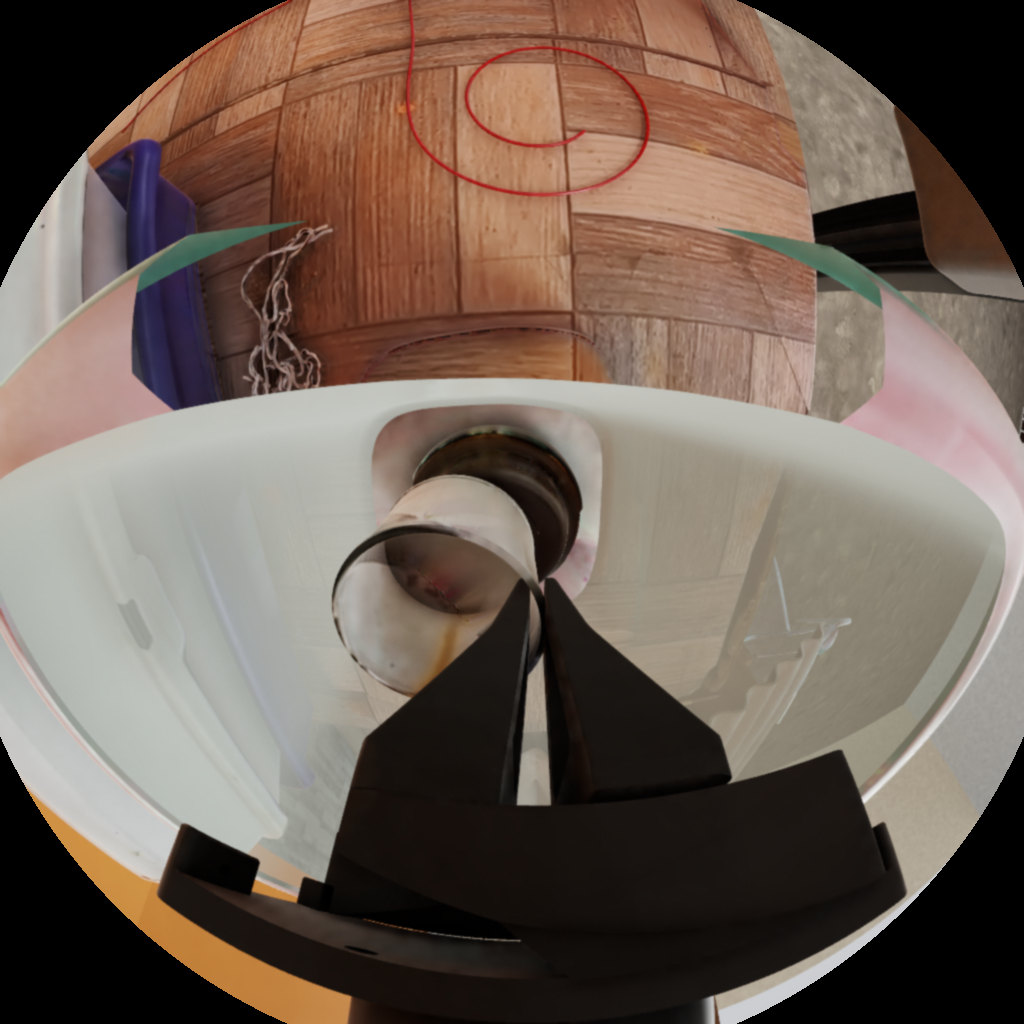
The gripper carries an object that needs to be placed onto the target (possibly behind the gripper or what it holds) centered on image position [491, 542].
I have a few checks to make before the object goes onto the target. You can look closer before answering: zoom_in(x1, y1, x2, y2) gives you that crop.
zoom_in(280, 450, 570, 740)
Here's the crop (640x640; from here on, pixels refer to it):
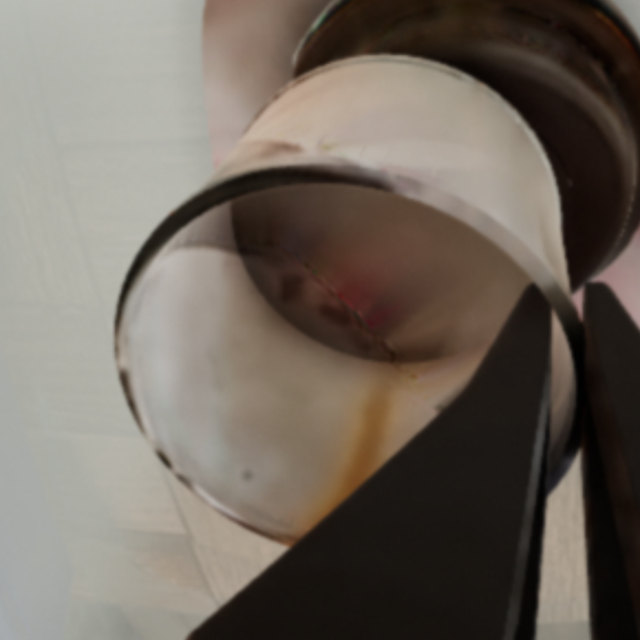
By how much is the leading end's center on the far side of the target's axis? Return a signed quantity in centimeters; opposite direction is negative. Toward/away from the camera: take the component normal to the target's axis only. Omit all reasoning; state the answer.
0.27
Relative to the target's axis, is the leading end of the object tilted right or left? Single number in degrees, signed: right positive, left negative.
1
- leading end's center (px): [390, 220]
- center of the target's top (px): [467, 204]
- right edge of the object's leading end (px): [558, 243]
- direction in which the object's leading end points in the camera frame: [-0.02, -0.33, 0.94]
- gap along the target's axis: 0.53 cm
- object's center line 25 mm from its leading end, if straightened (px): [374, 297]
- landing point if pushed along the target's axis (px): [393, 206]
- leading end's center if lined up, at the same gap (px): [466, 218]
